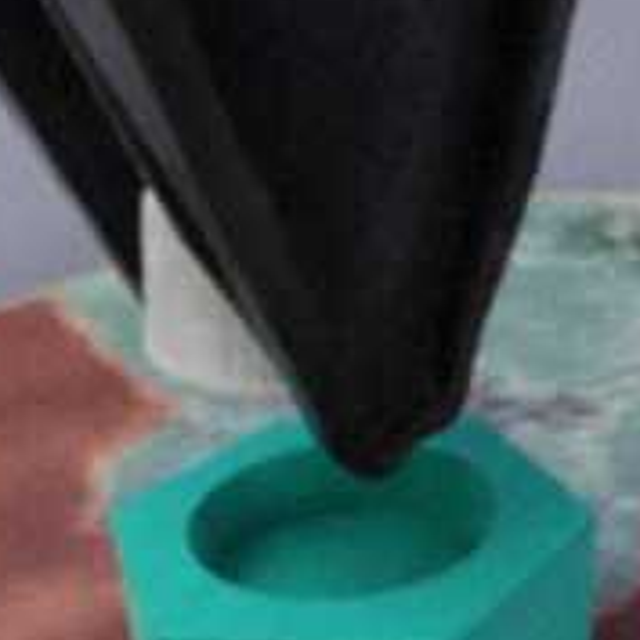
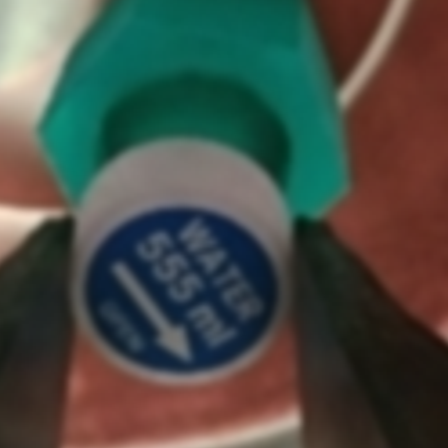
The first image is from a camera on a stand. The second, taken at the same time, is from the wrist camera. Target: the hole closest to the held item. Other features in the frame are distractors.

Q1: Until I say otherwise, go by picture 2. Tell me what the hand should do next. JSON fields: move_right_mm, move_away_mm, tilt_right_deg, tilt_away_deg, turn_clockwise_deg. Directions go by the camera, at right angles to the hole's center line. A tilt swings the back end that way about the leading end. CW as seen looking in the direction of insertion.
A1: {"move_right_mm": -0.3, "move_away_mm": -1.5, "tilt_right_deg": -3, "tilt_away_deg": 7, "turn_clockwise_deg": 0}
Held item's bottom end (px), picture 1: (309, 338)
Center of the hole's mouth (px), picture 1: (342, 511)
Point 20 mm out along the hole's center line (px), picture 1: (321, 317)
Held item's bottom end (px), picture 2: (182, 237)
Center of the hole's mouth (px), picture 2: (192, 161)
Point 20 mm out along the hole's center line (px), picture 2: (181, 235)
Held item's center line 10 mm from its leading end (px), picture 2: (181, 274)
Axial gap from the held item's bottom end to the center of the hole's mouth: 18.4 mm
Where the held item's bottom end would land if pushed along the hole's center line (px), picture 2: (192, 170)
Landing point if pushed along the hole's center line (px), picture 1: (328, 516)
